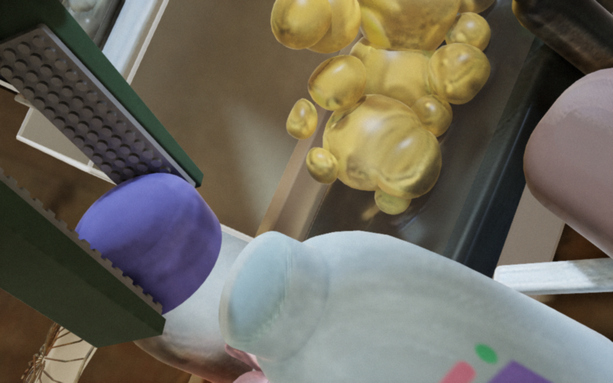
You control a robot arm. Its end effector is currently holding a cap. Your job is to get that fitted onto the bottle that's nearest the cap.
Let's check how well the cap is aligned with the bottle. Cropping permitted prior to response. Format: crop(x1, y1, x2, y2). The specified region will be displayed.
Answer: crop(40, 103, 320, 383)
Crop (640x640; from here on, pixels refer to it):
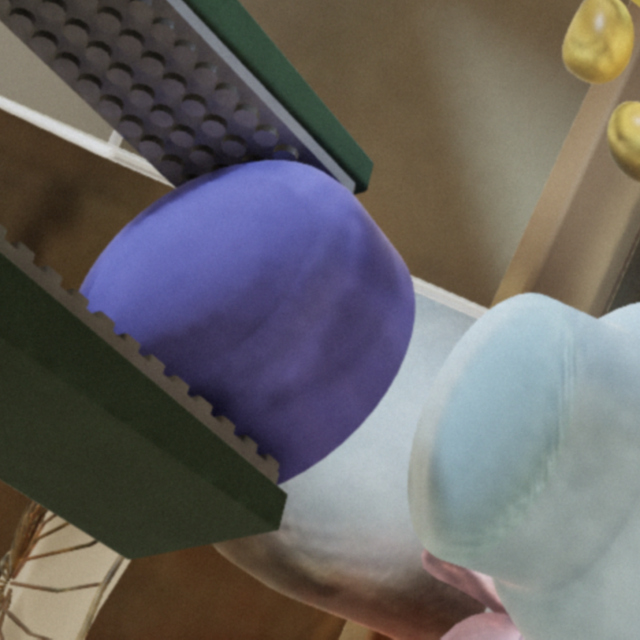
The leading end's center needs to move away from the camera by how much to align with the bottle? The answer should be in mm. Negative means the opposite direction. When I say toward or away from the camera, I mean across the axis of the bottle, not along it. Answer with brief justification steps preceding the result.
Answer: Leading end at [267, 357], bottle at [489, 424]
Gap along the axis ≈ 32.6 mm
Pushed straight on, it lands at [473, 438]
Its miss has a component of 9.7 px further from the camera
Scale that way ≈ 3.82 px/mm
Offset = 9.7 / 3.82 = 2.5 mm
Answer: -2.5
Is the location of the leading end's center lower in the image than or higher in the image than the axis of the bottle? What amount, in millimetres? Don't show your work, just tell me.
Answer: 2.5 mm lower
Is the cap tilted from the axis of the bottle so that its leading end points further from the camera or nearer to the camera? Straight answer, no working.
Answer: further
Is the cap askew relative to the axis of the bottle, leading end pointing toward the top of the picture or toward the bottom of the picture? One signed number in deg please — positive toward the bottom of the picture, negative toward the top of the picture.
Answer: +20
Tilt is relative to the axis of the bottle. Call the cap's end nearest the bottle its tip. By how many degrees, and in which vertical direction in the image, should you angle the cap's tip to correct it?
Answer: 20° up
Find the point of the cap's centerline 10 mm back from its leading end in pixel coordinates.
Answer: [226, 311]
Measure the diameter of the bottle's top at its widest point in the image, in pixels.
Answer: 286
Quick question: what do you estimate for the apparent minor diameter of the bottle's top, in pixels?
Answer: 147
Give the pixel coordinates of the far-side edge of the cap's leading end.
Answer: [177, 302]
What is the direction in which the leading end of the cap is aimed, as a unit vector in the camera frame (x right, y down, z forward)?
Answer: [0.39, 0.62, 0.68]
